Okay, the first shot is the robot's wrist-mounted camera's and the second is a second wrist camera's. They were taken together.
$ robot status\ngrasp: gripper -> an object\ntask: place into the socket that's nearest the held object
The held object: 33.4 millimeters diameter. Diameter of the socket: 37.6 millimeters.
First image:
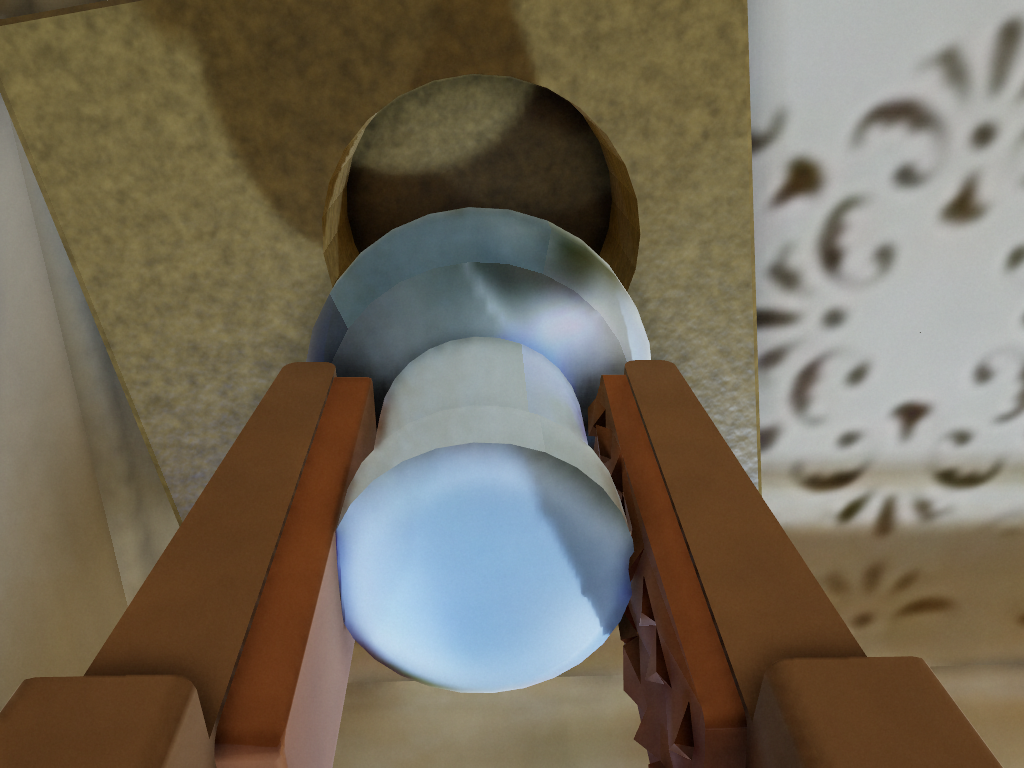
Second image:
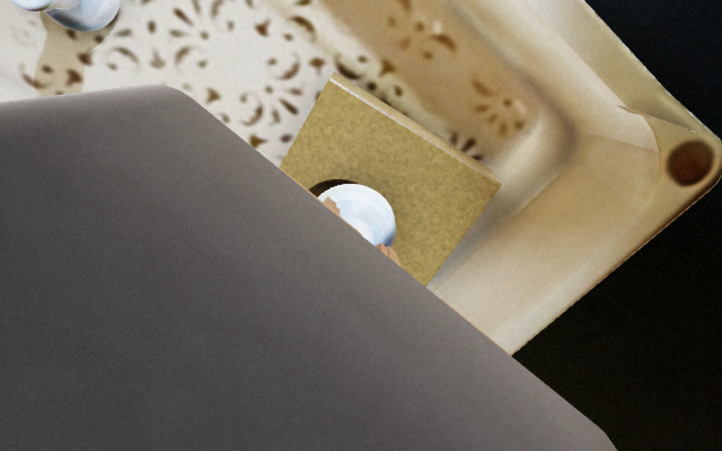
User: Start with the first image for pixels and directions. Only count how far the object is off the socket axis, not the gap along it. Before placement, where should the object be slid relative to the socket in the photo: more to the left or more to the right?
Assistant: It should be slid more to the right.

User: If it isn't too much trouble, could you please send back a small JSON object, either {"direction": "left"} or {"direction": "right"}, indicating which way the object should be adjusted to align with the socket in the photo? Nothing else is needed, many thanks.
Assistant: {"direction": "right"}

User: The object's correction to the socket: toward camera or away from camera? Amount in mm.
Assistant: Toward camera, 8 mm.

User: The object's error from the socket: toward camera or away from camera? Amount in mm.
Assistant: Away from camera, 8 mm.
